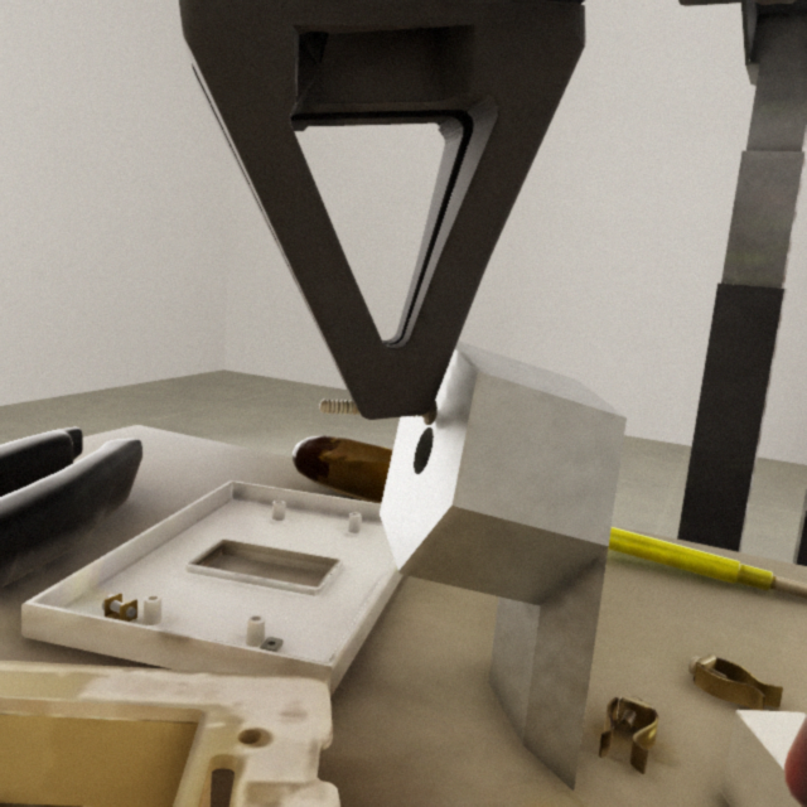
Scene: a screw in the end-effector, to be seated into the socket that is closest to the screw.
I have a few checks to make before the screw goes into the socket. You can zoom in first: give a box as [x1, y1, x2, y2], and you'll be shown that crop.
[250, 310, 500, 560]
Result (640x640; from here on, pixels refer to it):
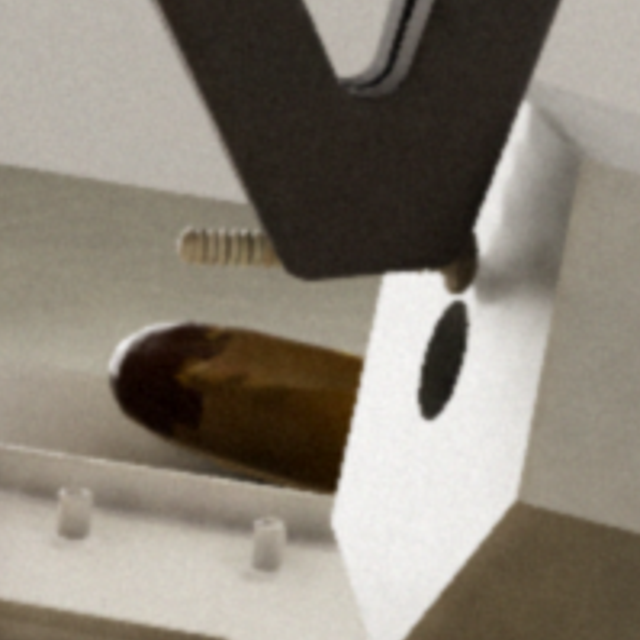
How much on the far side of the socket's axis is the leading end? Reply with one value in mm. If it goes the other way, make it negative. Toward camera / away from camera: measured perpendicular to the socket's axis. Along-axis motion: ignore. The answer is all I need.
-3.0
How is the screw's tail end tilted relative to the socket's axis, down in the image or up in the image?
Down
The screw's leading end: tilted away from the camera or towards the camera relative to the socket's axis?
Towards
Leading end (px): (472, 257)
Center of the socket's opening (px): (442, 360)
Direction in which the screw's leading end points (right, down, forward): [0.98, 0.04, 0.21]
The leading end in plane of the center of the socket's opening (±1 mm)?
Yes
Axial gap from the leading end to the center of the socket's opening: 1.0 mm
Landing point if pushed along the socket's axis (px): (483, 260)
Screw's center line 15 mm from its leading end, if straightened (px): (303, 206)
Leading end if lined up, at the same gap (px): (432, 357)
